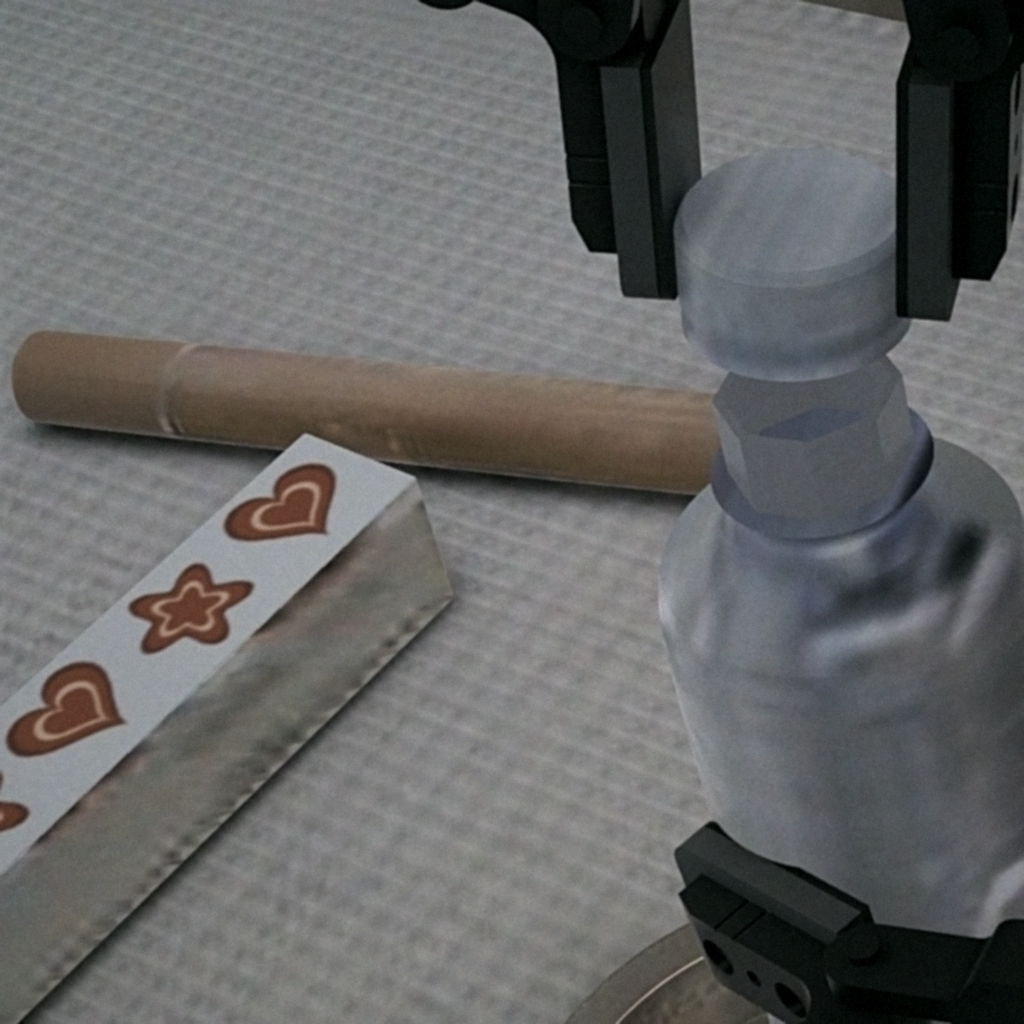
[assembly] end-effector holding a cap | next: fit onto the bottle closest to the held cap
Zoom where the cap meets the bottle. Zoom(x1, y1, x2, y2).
zoom(560, 120, 980, 540)
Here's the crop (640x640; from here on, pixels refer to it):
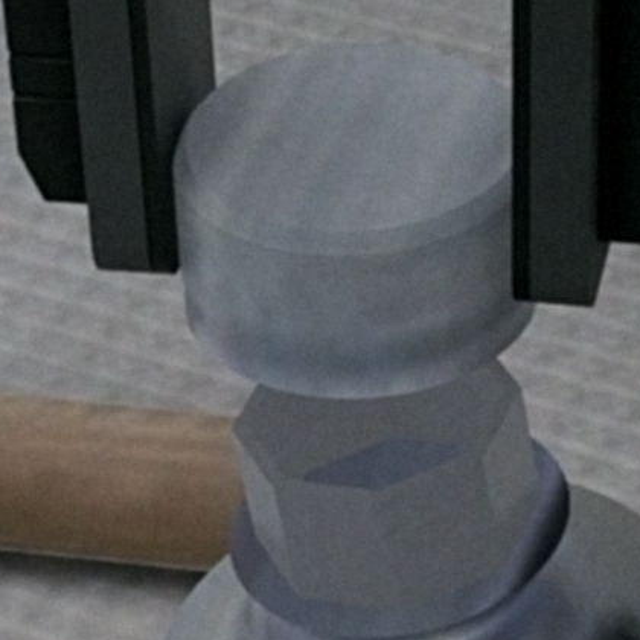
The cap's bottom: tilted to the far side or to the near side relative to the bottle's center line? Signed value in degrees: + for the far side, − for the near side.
-1
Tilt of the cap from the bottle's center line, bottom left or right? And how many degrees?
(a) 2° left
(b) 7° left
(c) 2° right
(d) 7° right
b
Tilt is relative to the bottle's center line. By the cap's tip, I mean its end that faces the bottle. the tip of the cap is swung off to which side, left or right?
left
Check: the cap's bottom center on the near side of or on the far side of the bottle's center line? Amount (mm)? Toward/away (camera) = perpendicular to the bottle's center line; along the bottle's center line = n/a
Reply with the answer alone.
Far side, 2 mm
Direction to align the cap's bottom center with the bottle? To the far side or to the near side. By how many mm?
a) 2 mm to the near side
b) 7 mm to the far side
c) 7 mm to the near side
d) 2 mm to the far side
a
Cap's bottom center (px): (360, 291)
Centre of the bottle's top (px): (375, 407)
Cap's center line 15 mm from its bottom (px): (354, 150)
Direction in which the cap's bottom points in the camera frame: [0.10, 0.77, 0.63]
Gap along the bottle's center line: 11 mm
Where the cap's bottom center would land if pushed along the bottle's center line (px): (380, 389)
